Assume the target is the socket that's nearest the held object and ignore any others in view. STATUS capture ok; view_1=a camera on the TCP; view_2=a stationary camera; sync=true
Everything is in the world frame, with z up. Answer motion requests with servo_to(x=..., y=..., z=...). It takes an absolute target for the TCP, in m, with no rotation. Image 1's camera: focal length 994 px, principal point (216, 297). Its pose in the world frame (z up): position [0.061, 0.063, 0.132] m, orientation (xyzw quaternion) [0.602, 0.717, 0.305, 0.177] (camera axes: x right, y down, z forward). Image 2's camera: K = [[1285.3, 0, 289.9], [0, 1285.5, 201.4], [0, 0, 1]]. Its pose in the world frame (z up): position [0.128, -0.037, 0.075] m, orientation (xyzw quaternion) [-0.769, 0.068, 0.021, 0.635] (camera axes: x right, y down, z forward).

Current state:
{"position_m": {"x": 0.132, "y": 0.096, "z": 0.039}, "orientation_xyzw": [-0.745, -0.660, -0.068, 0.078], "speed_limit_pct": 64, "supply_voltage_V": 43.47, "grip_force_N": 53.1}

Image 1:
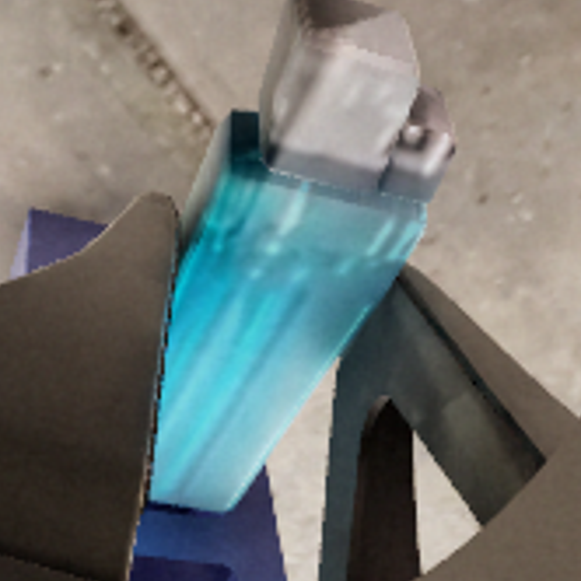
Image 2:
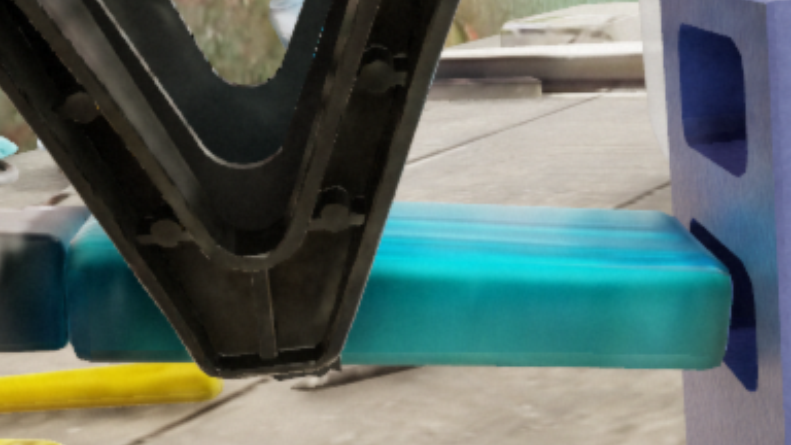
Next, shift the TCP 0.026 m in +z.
servo_to(x=0.132, y=0.096, z=0.065)
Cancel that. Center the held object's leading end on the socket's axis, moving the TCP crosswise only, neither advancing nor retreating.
servo_to(x=0.132, y=0.095, z=0.038)
